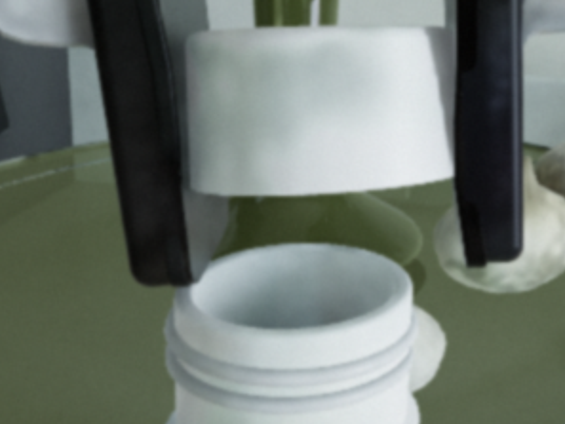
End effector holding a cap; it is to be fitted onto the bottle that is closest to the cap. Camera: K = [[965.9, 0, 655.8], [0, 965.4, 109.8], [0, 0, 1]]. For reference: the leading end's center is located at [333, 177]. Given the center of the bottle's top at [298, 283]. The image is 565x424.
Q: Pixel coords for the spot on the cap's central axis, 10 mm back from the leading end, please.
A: [329, 91]
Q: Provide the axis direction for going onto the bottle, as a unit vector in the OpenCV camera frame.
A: [-0.09, 0.97, 0.24]
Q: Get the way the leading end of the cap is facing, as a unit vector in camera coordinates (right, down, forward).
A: [0.03, 1.00, 0.06]
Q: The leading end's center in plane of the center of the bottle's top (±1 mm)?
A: No
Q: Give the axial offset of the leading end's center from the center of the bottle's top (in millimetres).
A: 12
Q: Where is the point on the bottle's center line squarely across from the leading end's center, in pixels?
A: [298, 183]
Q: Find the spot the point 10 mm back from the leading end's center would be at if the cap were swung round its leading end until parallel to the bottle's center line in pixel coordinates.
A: [334, 93]
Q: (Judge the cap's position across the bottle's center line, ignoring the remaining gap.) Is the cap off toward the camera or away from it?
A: away
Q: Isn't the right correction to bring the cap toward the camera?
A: Yes
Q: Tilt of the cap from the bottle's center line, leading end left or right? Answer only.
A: Right
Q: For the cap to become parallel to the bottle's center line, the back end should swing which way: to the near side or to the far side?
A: Near side
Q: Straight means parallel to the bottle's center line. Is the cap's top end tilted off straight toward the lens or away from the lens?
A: Away from the lens, 12 degrees.
